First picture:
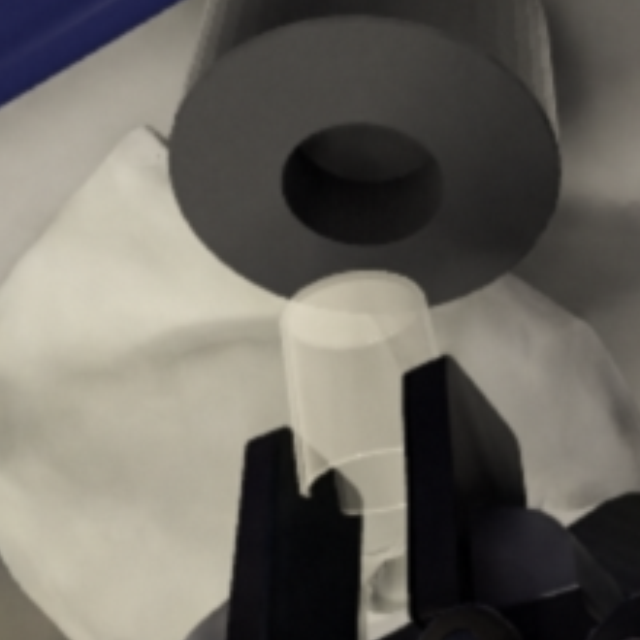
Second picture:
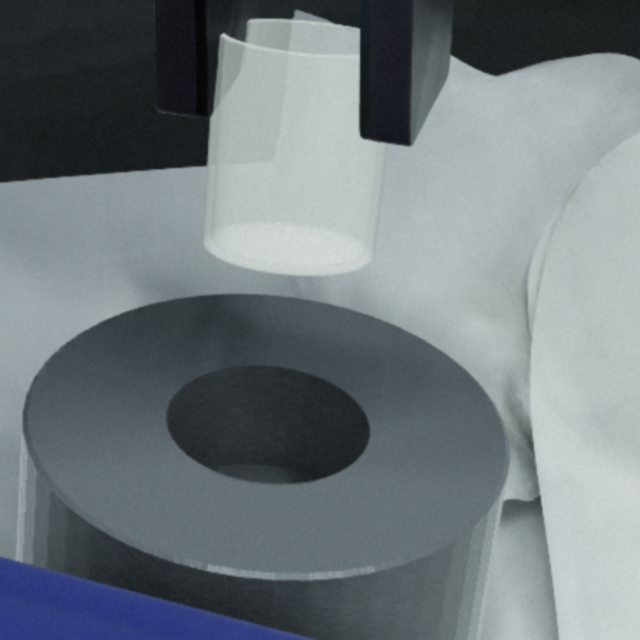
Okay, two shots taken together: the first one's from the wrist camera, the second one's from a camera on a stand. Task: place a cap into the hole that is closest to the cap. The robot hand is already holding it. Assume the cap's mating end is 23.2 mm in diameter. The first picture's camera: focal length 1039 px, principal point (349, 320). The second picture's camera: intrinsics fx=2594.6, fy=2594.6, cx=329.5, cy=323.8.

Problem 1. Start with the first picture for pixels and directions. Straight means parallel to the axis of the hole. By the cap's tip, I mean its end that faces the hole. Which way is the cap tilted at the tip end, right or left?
Left
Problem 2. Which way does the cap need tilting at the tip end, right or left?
Right
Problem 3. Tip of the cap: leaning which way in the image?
Left
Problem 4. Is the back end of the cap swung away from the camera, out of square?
Yes
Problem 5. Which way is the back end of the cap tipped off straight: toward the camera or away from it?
The back end is tipped away from the camera.
